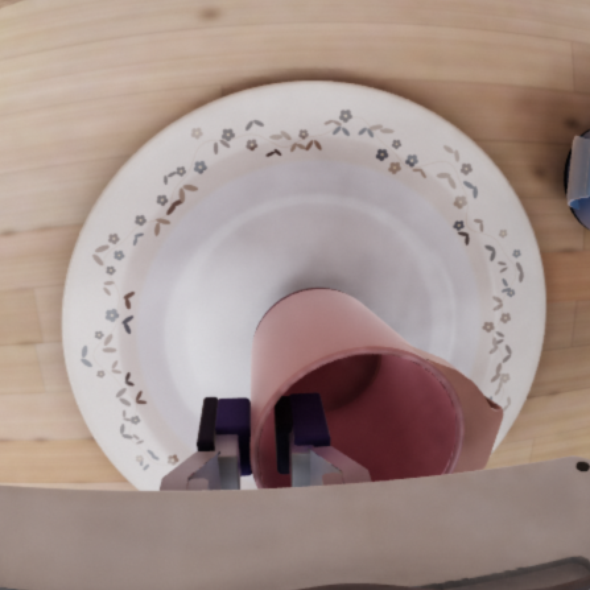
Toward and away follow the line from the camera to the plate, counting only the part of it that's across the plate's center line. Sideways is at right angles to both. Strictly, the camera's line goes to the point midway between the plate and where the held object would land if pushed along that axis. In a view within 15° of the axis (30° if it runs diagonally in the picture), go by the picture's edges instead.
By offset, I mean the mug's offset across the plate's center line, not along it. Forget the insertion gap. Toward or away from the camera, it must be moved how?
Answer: Away from the camera
